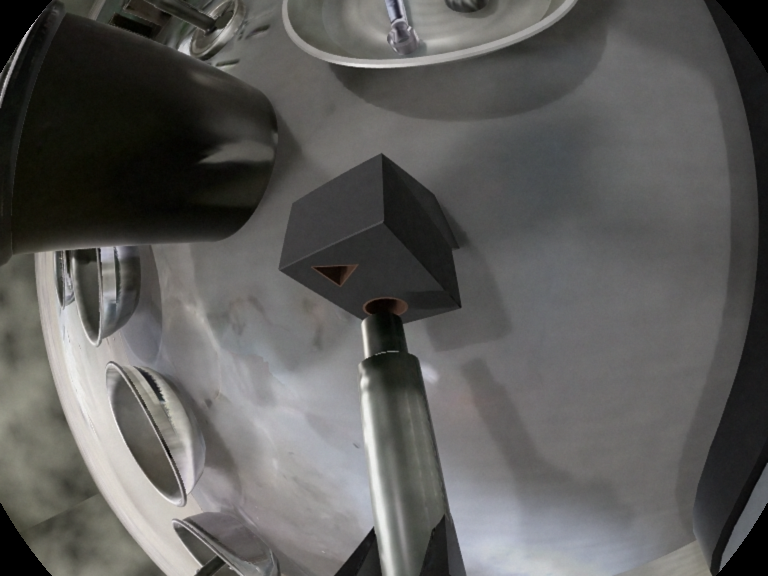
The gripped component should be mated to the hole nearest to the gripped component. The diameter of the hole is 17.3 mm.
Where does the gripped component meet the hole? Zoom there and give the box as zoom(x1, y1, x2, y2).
zoom(250, 220, 500, 470)
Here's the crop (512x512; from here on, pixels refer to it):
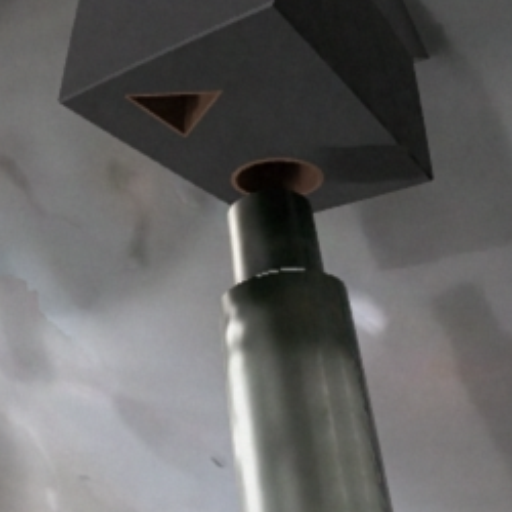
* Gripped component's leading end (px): [269, 214]
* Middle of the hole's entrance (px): [277, 180]
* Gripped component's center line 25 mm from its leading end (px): [287, 332]
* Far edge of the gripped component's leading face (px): [271, 237]
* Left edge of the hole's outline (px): [235, 181]
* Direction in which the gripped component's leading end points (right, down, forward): [-0.13, -0.74, 0.66]
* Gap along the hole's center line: 10 mm
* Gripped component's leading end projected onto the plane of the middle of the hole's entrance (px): [268, 168]

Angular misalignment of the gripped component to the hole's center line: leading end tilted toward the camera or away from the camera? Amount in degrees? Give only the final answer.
Away, 11°

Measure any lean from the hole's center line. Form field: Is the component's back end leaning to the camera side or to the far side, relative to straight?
The back end leans 11° to the camera side.

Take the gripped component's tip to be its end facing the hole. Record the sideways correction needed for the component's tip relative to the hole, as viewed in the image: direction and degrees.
Right, 6°

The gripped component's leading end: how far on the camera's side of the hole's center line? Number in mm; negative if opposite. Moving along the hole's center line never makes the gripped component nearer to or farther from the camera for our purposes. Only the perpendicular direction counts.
5

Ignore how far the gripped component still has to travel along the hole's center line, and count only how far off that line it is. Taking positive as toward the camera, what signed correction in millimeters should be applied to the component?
-5 mm
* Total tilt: 13°
